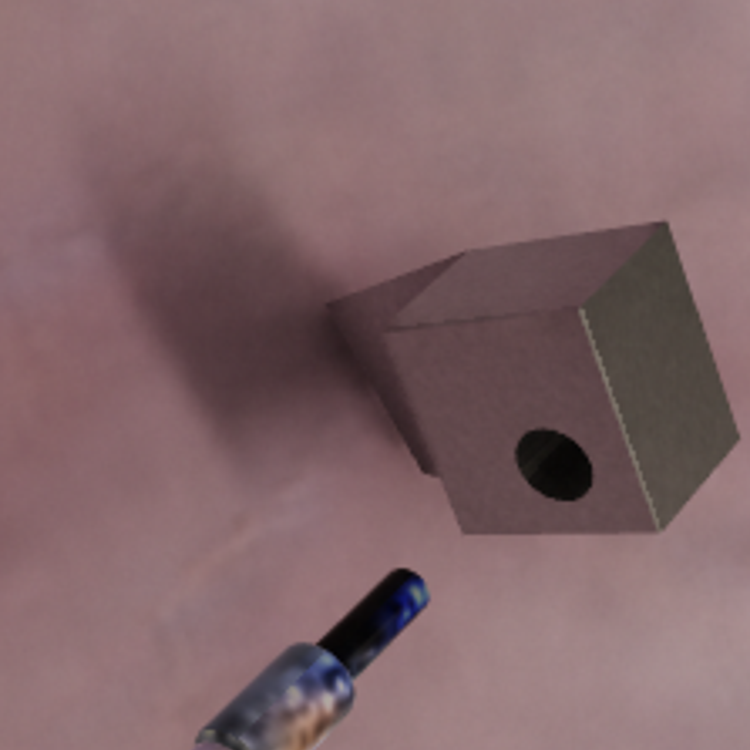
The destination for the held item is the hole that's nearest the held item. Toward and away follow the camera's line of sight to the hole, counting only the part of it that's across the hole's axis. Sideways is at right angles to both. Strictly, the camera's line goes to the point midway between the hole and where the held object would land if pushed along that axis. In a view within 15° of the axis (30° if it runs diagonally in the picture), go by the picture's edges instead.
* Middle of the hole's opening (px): [553, 465]
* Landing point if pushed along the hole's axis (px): [551, 438]
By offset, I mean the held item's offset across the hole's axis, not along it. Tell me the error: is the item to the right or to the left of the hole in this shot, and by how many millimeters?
To the left, 2.6 millimeters
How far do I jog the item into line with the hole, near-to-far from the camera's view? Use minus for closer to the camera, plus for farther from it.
+3.2 mm
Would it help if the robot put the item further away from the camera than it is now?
Yes
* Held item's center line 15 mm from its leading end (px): [341, 655]
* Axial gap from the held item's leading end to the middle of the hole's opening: 34.3 mm
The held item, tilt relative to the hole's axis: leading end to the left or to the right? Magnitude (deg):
1.1° right
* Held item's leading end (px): [411, 585]
